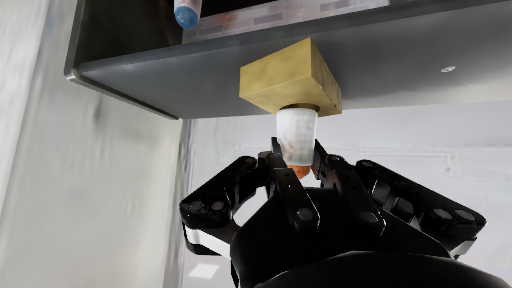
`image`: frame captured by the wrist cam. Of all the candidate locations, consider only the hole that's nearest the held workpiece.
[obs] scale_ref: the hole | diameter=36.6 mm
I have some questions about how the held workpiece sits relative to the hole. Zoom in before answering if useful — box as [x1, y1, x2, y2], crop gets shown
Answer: [250, 80, 380, 210]
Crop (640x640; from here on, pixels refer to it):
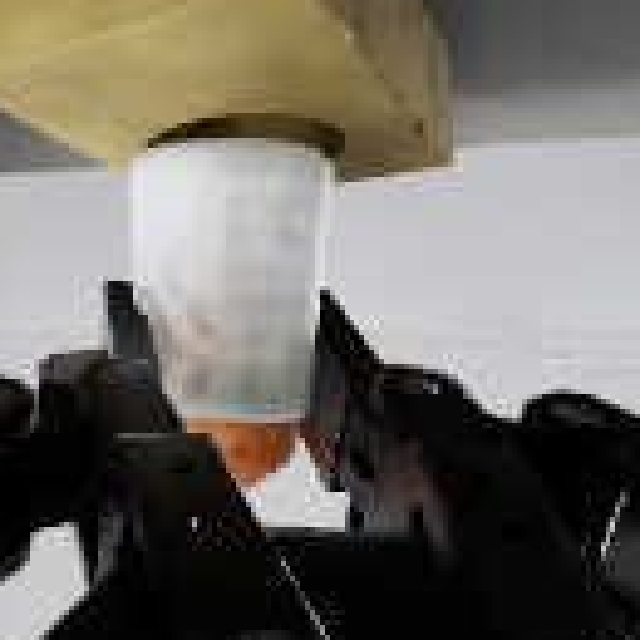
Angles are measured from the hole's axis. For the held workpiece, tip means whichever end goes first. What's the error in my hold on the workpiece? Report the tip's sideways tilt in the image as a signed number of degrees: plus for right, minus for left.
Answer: 3°
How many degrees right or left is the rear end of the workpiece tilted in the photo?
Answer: 3° left.
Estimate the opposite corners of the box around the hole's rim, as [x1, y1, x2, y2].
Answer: [143, 113, 346, 180]
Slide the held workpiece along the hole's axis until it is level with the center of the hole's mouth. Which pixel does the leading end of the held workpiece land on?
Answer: (228, 140)
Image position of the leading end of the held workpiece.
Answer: (228, 155)
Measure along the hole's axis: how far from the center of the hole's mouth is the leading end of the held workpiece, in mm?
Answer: 3 mm
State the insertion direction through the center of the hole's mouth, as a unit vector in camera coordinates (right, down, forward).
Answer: [0.03, -0.99, 0.15]
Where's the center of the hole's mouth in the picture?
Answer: (241, 150)
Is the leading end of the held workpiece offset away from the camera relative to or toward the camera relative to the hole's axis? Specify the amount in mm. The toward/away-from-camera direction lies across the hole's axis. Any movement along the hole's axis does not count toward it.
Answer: Can't tell exactly from this view: probably between 16 mm toward and 4 mm toward. I'd look again from closer, or from another side.
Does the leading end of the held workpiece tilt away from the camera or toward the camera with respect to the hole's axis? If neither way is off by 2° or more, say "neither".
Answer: Toward
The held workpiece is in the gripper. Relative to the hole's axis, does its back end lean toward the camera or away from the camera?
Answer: Away
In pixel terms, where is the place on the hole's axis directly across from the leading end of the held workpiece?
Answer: (242, 164)
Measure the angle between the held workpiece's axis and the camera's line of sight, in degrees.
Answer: 79°
